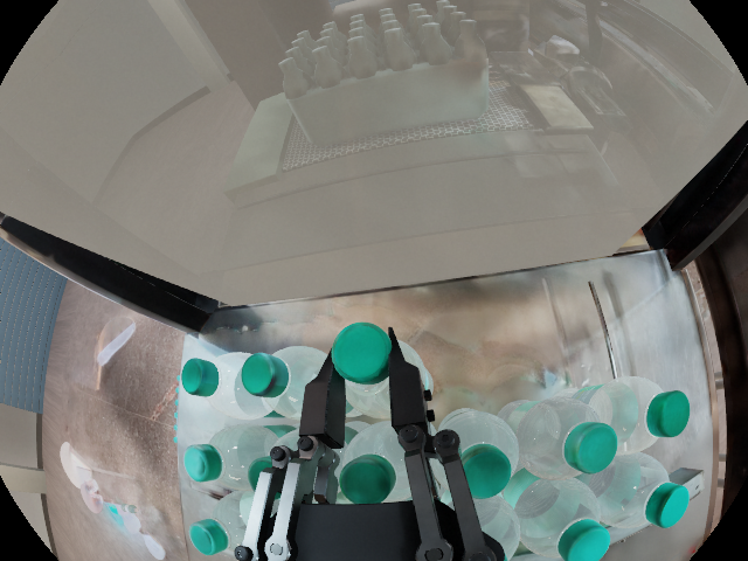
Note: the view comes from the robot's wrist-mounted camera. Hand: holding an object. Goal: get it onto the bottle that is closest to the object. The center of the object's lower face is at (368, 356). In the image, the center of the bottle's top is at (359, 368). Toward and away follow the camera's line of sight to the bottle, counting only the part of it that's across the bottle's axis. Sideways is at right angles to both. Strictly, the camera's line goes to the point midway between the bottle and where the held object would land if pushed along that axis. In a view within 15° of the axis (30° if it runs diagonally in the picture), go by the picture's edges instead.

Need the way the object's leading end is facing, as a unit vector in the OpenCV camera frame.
[0.24, 0.39, 0.89]
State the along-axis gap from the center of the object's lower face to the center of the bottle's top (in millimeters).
15.5
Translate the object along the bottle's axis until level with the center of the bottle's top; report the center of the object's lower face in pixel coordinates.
(375, 360)
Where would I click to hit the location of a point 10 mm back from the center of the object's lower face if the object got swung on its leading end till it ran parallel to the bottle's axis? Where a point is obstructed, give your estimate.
(363, 353)
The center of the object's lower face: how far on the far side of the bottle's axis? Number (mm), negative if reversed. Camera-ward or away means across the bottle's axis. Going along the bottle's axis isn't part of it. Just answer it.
-6.5
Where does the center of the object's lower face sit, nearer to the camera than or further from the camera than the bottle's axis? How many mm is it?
6.5 mm nearer
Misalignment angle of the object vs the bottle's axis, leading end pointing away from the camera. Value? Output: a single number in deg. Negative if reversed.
0
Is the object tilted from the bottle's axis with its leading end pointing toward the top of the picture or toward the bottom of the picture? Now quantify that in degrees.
1 degree up
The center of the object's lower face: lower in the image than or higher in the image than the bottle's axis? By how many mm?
8.4 mm higher
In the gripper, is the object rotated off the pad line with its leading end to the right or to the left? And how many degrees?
0 degrees
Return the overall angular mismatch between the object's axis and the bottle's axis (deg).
1
